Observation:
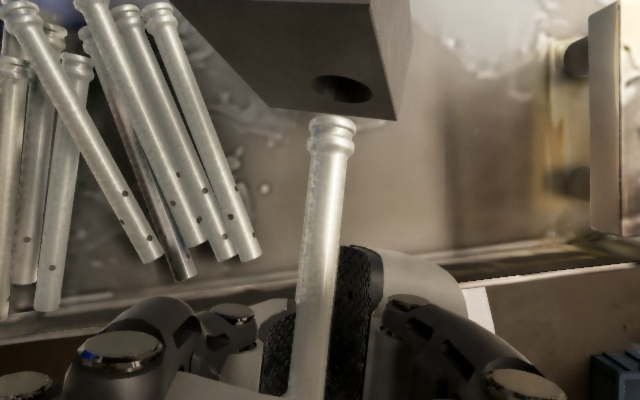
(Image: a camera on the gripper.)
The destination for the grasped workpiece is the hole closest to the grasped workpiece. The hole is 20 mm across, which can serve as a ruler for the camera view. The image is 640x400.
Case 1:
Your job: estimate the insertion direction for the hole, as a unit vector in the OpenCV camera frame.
[0.21, -0.97, 0.14]
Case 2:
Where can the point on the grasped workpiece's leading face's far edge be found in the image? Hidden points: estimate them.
[331, 129]
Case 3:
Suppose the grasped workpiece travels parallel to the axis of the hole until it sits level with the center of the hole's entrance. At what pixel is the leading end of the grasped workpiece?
[340, 89]
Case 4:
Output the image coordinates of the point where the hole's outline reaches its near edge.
[344, 76]
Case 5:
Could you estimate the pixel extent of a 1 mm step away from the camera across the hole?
1.2
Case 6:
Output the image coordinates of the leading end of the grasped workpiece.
[333, 122]
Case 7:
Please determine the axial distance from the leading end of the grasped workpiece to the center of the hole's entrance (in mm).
11.3 mm
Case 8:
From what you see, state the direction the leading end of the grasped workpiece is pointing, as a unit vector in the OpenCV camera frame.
[0.11, -0.98, 0.15]
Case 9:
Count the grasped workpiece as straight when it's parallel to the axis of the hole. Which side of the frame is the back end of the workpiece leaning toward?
Right
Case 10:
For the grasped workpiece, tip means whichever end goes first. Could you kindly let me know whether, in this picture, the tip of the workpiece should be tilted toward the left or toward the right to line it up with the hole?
The tip should be tilted toward the right.
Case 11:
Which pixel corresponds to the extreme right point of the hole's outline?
[372, 96]
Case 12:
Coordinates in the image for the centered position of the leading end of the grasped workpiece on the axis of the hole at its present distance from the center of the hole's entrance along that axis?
[334, 123]
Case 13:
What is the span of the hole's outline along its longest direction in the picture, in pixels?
63 px
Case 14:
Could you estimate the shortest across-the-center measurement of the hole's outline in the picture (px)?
25 px
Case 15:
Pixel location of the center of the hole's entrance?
[341, 90]
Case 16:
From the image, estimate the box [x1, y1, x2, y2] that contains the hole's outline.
[311, 75, 372, 103]
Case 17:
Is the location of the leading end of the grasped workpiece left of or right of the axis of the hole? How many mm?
Left, 0.4 mm
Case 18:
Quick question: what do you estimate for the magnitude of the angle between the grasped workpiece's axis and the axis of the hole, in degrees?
5.8°
